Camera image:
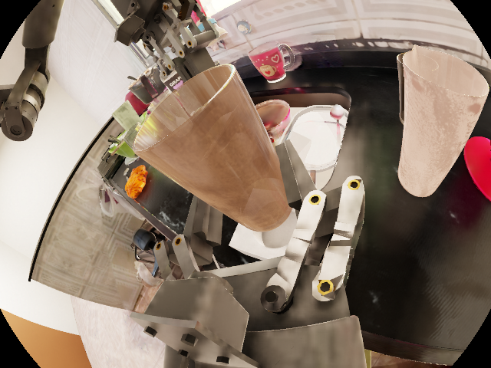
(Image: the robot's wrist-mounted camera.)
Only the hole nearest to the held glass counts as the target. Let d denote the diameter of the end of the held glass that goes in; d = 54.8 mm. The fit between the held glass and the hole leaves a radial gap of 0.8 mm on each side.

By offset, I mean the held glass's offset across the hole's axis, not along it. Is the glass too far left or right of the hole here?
right
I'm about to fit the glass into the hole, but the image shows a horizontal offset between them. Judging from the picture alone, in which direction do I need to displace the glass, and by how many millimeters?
Left, 5.8 mm.
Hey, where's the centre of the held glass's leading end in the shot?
(265, 204)
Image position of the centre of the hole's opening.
(276, 223)
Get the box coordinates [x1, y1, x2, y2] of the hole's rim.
[252, 200, 301, 248]
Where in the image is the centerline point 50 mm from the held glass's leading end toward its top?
(237, 172)
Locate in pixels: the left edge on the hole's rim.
(252, 228)
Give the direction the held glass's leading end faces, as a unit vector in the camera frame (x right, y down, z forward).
[0.46, 0.53, 0.72]
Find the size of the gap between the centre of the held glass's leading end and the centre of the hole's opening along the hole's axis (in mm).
46.1 mm
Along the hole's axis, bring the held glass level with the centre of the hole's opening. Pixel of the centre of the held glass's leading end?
(281, 224)
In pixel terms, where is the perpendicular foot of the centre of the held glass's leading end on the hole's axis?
(259, 204)
